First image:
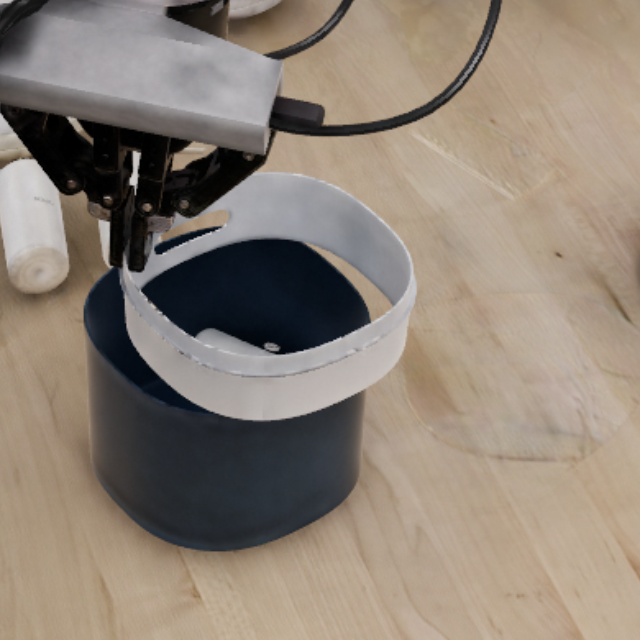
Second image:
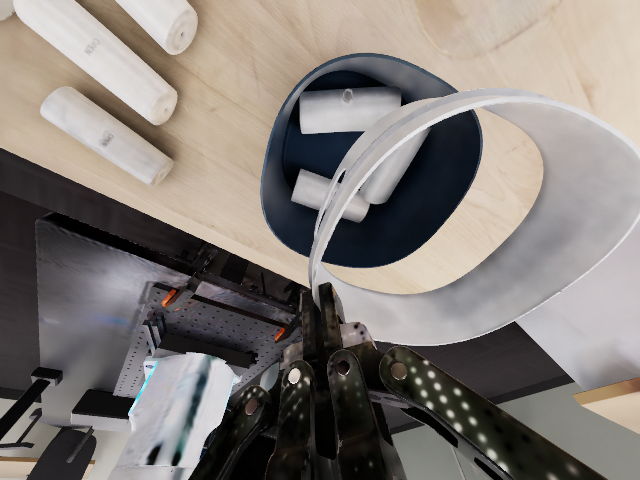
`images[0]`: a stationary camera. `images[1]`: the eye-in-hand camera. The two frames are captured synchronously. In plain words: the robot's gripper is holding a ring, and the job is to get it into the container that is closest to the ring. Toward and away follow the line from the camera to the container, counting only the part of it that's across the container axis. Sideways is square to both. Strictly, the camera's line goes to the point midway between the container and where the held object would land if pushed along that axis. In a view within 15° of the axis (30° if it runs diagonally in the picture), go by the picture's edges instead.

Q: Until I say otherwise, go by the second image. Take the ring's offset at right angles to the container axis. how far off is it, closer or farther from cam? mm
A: farther, 29.5 mm
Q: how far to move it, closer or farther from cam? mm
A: closer, 29.5 mm
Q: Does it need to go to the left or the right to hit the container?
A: left
